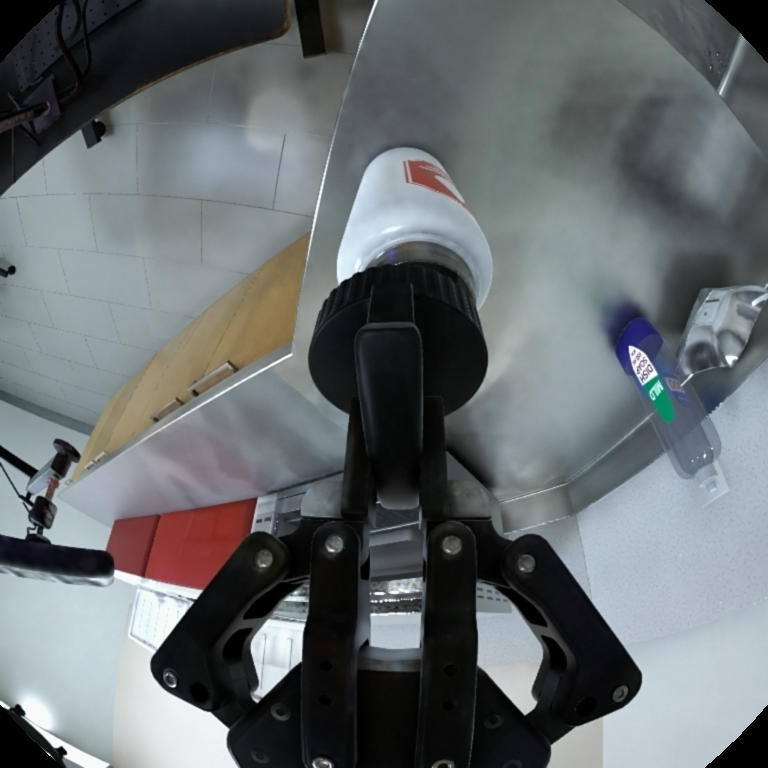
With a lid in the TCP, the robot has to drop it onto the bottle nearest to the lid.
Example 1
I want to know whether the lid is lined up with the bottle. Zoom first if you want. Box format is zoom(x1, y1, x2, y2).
zoom(110, 100, 550, 540)
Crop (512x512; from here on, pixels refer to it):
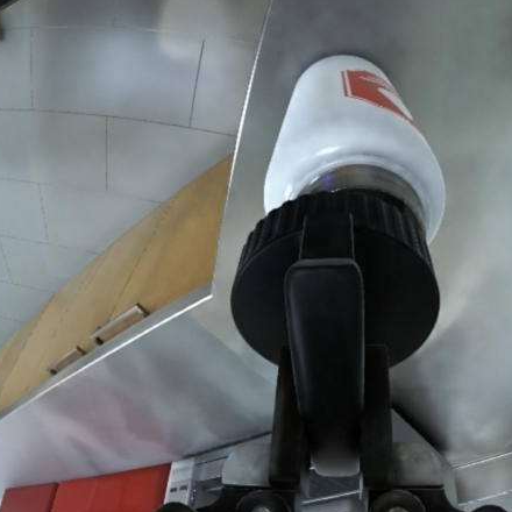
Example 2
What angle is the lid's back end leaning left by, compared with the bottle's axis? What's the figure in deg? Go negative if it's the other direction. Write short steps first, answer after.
Leading end at [335, 275]
50 mm back along its center line: [335, 391]
If it were straight, that would be at [336, 393]
The difference has a component of 1.3 px left
At about 3.64 px/mm, that's 1.3 / 3.64 = 0.4 mm
Its back end leans asin(0.4 / 50) = 0° that way
Answer: 0
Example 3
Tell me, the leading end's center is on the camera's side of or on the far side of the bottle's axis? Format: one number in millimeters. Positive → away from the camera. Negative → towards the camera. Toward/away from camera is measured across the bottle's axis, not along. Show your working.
Leading end at [335, 275], bottle at [359, 245]
Gap along the axis ≈ 26.6 mm
Pushed straight on, it lands at [334, 234]
Its miss has a component of 12.4 px towards the camera
Scale that way ≈ 1.97 px/mm
Offset = 12.4 / 1.97 = 6.3 mm
Answer: -6.3
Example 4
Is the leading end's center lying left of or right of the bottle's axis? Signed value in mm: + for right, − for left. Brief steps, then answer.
Leading end at [335, 275], bottle at [359, 245]
Gap along the axis ≈ 26.6 mm
Pushed straight on, it lands at [334, 234]
Its miss has a component of 24.0 px left
Scale that way ≈ 2.41 px/mm
Offset = 24.0 / 2.41 = 10.0 mm
Answer: -10.0
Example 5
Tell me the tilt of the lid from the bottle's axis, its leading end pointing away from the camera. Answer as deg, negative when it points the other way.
1
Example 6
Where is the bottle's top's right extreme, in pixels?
[427, 243]
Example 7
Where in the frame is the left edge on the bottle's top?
[291, 249]
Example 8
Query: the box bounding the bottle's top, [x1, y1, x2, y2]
[292, 185, 427, 295]
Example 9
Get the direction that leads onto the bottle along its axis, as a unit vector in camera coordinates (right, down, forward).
[0.02, -0.74, 0.67]
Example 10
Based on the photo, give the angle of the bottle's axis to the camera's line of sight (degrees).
36
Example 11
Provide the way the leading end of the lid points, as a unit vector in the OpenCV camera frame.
[0.03, -0.72, 0.69]
